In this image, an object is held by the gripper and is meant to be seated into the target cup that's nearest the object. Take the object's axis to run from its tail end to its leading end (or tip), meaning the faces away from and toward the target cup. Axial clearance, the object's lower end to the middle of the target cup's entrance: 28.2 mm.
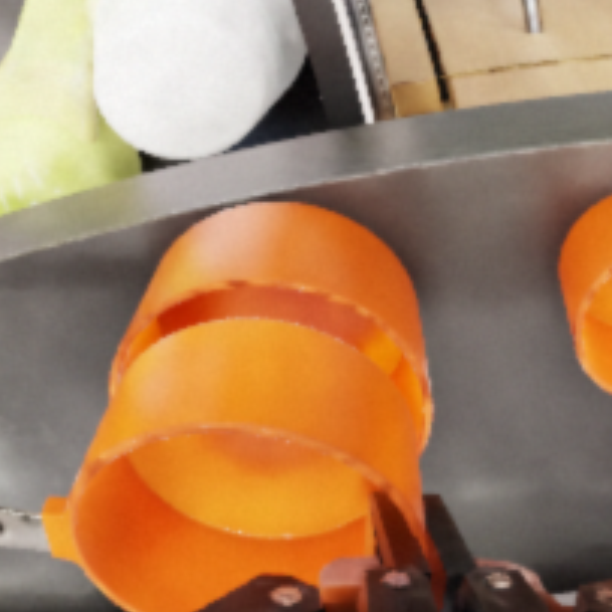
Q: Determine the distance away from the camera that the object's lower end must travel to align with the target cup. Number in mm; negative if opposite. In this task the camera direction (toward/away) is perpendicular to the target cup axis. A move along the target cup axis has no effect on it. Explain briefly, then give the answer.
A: Leading end at (261, 440), target cup at (268, 417)
Gap along the axis ≈ 28.2 mm
Pushed straight in, it lands at (273, 362)
Its miss has a component of 54.7 px towards the camera
Scale that way ≈ 2.85 px/mm
Offset = 54.7 / 2.85 = 19.2 mm
=> 19.2
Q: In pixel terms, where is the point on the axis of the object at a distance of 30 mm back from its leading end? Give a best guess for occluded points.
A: (245, 542)
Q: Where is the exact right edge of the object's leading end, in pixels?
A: (411, 464)
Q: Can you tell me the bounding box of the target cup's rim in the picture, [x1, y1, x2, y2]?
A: [118, 289, 423, 517]
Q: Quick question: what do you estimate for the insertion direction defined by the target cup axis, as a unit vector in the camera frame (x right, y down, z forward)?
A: [0.14, -0.74, 0.65]
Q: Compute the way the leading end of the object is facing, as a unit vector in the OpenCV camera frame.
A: [0.14, -0.74, 0.66]
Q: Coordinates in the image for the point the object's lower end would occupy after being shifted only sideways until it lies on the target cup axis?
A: (256, 494)
